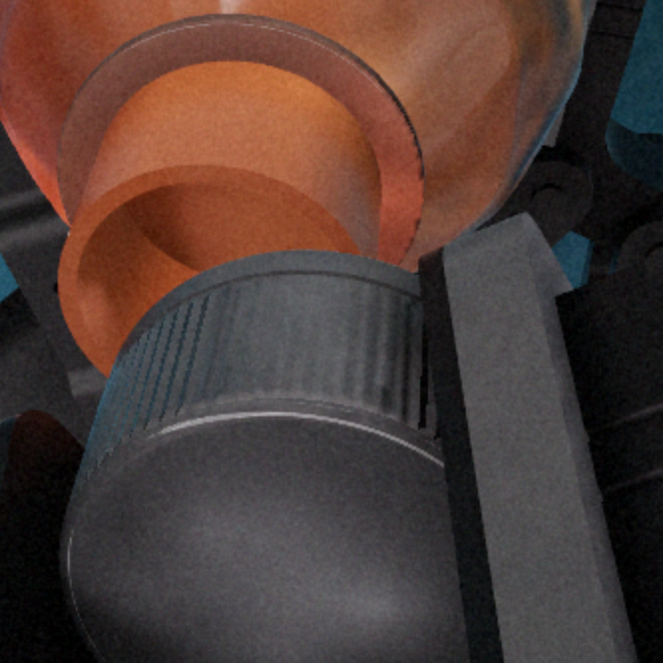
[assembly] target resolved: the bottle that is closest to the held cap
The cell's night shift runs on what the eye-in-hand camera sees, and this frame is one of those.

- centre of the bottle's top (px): (214, 301)
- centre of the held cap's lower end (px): (314, 432)
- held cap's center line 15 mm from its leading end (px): (296, 576)
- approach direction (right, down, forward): [0.11, -0.59, 0.80]
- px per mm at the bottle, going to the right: 12.7
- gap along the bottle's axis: 15 mm
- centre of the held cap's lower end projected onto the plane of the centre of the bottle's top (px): (328, 308)
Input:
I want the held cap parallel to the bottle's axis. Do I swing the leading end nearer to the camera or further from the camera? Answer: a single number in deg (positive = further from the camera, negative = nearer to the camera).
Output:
-4.7
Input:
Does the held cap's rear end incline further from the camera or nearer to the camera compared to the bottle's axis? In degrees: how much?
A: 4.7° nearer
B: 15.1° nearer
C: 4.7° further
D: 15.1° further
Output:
A
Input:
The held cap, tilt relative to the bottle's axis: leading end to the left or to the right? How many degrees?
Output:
right, 0.8°
